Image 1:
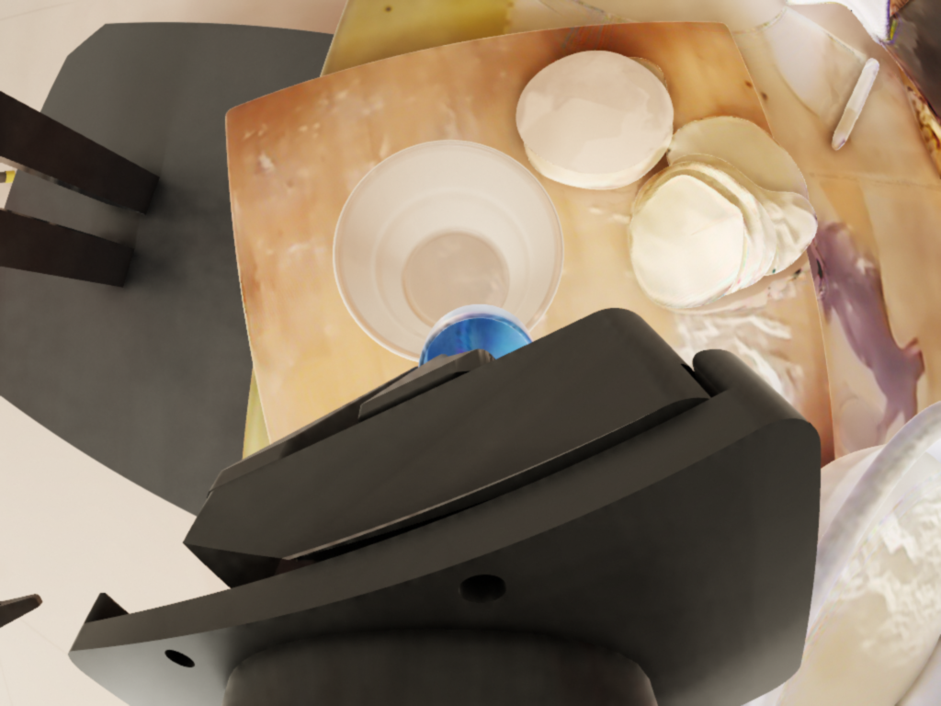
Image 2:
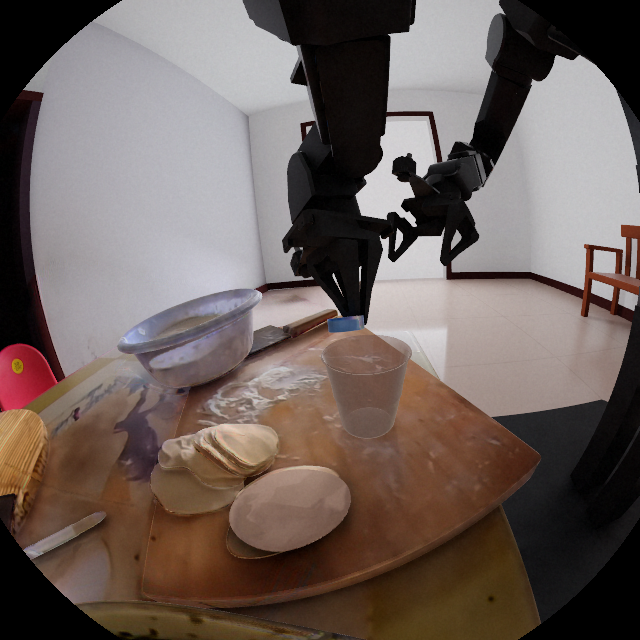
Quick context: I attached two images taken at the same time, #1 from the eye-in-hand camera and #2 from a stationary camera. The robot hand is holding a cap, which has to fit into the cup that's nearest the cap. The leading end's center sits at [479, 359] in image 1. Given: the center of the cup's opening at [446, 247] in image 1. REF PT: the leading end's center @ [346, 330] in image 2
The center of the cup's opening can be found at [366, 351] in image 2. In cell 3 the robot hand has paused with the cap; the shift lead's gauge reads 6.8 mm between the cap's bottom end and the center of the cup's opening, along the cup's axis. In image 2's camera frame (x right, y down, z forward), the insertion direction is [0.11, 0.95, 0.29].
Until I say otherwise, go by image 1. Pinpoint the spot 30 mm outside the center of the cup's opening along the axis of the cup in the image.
[440, 222]
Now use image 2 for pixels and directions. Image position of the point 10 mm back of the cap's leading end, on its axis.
[345, 320]
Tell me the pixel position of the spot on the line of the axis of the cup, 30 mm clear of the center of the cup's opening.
[364, 315]
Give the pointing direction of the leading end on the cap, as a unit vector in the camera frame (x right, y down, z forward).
[0.11, 0.99, 0.00]
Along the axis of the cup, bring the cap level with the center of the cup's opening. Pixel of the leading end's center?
[347, 337]
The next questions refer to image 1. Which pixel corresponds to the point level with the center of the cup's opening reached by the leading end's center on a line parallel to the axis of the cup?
[479, 358]
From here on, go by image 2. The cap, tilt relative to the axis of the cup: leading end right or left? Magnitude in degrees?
Right, 2 deg
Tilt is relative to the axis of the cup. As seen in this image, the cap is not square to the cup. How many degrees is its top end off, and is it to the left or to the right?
2 degrees, to the left
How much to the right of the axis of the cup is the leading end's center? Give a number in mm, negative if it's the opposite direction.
-16
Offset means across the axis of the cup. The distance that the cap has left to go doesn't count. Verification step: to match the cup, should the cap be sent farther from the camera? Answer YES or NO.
NO
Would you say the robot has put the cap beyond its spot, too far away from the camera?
Yes
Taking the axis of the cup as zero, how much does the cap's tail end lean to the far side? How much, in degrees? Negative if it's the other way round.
17
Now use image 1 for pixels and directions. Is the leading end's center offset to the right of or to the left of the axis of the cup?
Right
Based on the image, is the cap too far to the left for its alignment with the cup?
No
